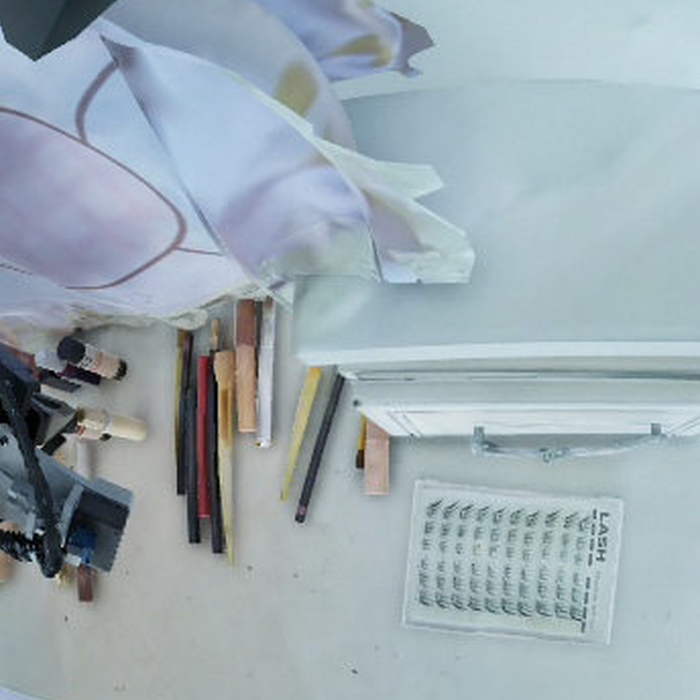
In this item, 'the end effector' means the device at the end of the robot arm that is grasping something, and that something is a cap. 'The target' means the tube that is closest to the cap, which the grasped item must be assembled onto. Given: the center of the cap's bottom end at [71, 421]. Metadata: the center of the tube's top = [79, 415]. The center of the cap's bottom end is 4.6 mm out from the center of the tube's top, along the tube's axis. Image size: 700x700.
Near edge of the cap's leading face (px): [78, 423]
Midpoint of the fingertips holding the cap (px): [65, 423]
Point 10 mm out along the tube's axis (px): [70, 412]
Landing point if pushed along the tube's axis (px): [75, 422]
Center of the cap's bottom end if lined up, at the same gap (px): [75, 413]
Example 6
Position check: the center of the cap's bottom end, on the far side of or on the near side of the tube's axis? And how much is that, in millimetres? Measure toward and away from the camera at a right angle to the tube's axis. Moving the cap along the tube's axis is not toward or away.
Hard to tell from this view: somewhere between 1.0 mm to the near side and 9.0 mm to the far side. A closer look or another angle would help.
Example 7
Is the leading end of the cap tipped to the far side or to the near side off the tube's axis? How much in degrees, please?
Can't tell exactly from this view: probably between 20° to the near side and 9° to the far side. I'd look again from closer, or from another side.
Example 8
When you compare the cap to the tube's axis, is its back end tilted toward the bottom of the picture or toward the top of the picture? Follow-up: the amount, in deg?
Can't tell exactly from this view: somewhere between 15° up and 14° down. I'd look again from closer, or from another side.
